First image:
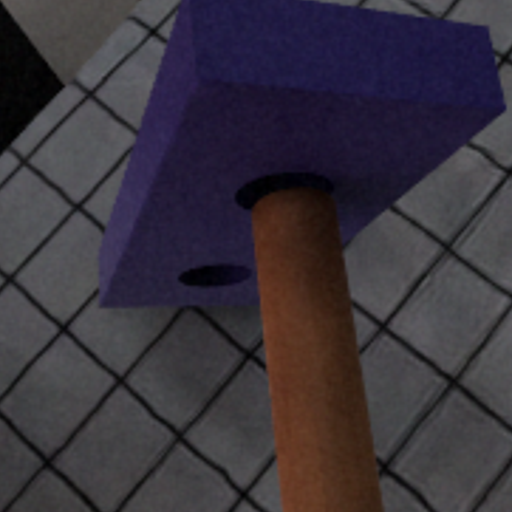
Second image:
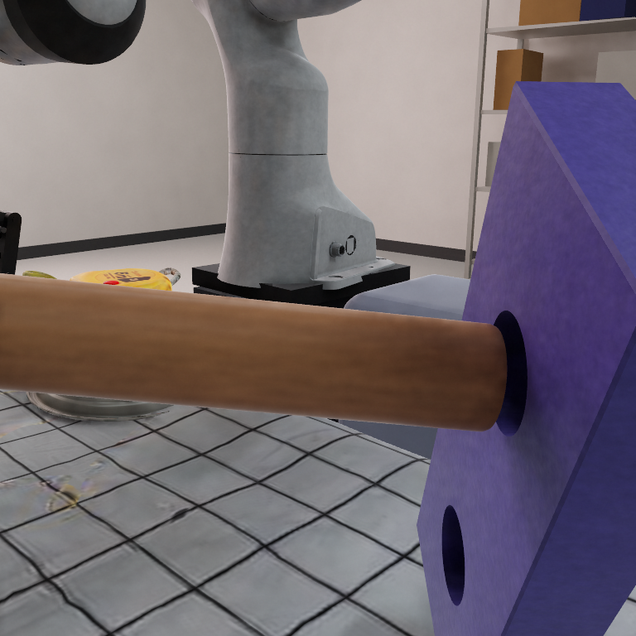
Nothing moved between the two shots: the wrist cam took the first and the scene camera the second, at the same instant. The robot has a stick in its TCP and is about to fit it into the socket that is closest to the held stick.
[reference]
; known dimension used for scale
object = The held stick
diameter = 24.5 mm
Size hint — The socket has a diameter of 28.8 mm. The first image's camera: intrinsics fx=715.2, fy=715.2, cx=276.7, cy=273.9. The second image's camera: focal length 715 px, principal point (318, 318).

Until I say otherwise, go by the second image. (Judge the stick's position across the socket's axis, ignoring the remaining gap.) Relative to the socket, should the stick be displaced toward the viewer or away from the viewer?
Away from the viewer
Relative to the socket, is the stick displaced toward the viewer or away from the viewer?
Toward the viewer
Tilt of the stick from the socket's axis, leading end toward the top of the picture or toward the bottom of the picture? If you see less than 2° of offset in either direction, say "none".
Down
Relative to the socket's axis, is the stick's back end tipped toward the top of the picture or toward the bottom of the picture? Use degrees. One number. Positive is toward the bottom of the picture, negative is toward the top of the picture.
-6
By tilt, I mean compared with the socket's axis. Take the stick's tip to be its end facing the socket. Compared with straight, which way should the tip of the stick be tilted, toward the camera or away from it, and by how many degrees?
Toward the camera, 3°
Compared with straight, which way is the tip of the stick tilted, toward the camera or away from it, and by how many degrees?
Away from the camera, 3°
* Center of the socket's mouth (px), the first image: (284, 194)
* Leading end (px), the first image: (293, 207)
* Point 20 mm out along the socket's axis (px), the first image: (292, 259)
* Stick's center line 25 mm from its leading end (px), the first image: (303, 287)
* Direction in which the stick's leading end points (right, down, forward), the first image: [-0.11, -0.91, 0.39]
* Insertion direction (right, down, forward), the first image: [-0.11, -0.95, 0.29]
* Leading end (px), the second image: (489, 377)
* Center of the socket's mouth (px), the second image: (505, 373)
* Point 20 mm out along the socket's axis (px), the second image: (419, 373)
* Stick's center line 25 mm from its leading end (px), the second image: (381, 367)
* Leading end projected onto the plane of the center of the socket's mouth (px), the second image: (508, 377)
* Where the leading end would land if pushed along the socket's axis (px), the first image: (291, 193)
